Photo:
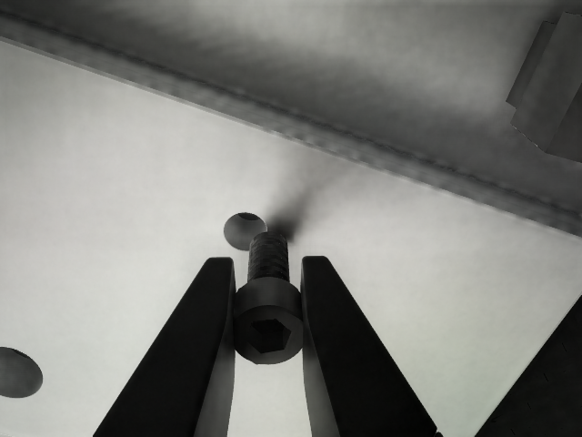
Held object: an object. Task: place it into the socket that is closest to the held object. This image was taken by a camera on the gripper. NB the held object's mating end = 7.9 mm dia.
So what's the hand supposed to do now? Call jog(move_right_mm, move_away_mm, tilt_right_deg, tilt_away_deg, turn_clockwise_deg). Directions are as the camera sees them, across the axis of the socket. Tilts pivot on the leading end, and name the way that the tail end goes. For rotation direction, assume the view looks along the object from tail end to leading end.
jog(-5.2, -1.2, -3, 1, 0)
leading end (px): [268, 246]
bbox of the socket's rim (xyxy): [224, 213, 266, 250]
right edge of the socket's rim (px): [266, 235]
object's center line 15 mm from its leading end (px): [268, 288]
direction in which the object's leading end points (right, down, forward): [-0.04, -0.46, 0.89]
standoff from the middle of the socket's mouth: 2 mm
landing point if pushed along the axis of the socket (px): [269, 240]
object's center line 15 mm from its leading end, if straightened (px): [264, 288]
